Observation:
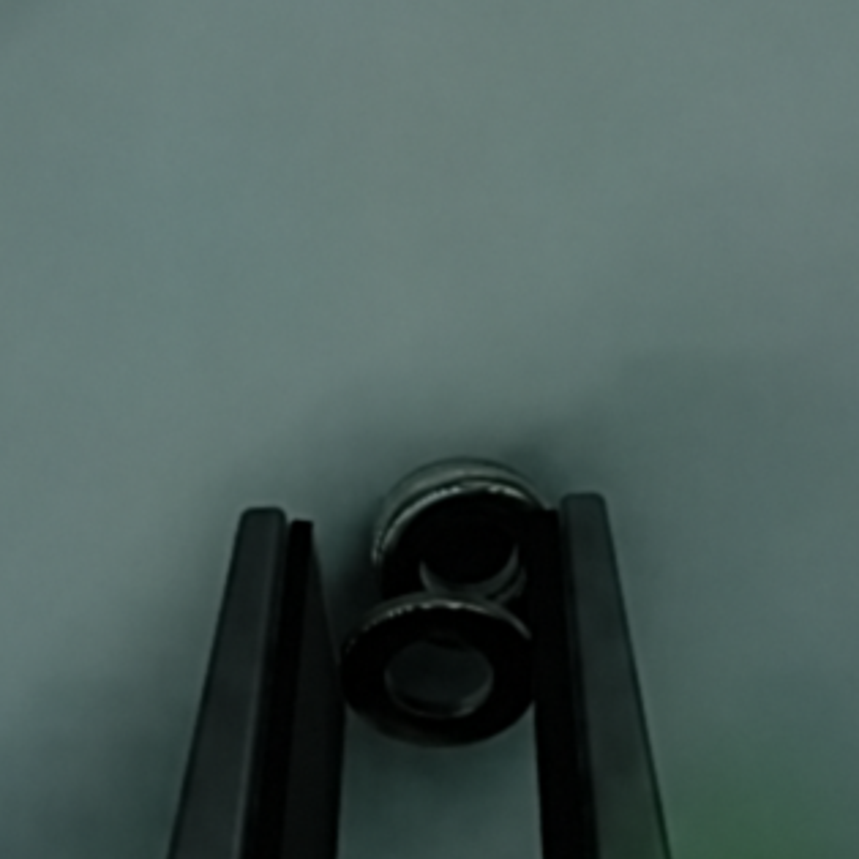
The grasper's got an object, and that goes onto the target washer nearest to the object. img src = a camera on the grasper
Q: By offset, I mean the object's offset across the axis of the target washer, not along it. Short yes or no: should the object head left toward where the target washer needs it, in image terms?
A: No
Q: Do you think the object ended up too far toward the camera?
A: No
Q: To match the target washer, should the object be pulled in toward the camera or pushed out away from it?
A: Pulled in
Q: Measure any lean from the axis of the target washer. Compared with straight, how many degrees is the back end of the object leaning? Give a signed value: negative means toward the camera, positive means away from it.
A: +11°
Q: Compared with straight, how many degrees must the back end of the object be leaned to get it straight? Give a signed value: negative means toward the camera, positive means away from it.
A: -11°
